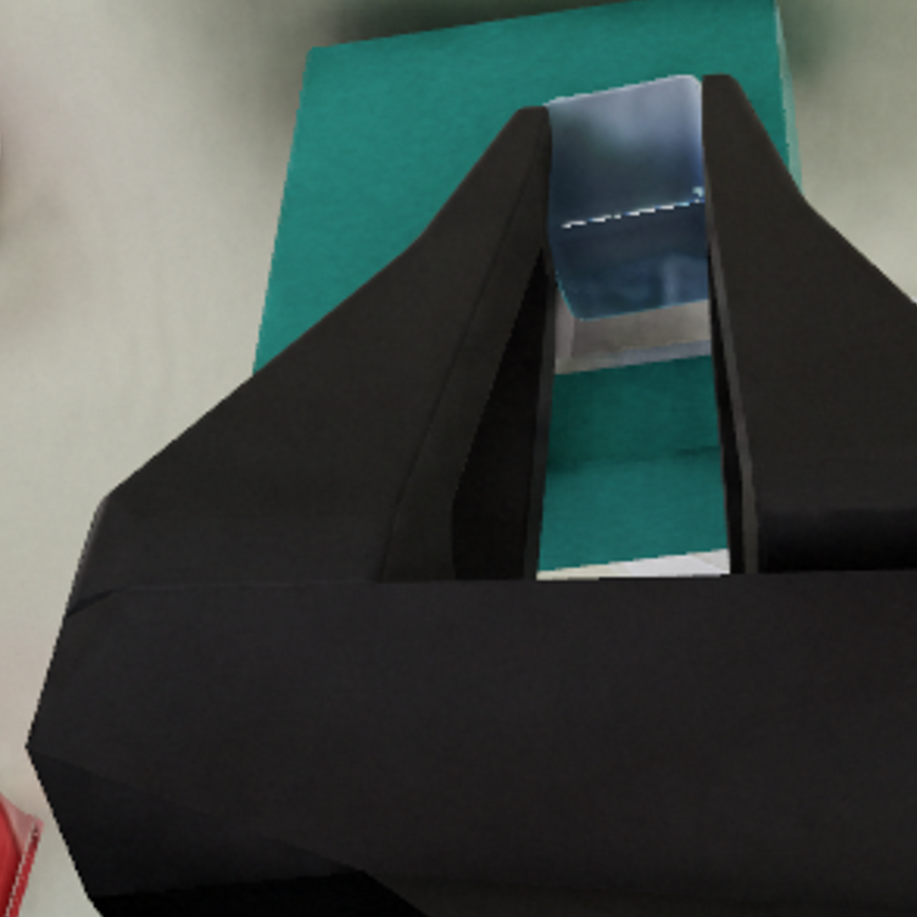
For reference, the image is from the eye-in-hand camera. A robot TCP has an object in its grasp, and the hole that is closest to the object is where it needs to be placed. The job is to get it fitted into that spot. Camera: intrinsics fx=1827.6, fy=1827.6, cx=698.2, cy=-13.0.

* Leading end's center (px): (653, 244)
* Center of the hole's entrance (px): (641, 271)
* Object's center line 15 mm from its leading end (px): (626, 164)
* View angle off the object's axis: 35°
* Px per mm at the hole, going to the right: 9.0
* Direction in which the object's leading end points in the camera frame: [0.16, 0.65, 0.74]
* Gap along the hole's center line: 6 mm
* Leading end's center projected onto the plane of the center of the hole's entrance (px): (663, 279)
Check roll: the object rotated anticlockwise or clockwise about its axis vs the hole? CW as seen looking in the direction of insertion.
Anticlockwise
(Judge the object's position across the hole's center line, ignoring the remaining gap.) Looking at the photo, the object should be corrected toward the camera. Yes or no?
No
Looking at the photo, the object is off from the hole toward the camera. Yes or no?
Yes
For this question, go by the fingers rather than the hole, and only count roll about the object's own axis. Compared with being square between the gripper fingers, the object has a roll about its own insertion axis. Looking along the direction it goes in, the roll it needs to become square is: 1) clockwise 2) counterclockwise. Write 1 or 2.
1
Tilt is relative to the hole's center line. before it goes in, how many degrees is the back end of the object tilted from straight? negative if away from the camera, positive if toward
+5°
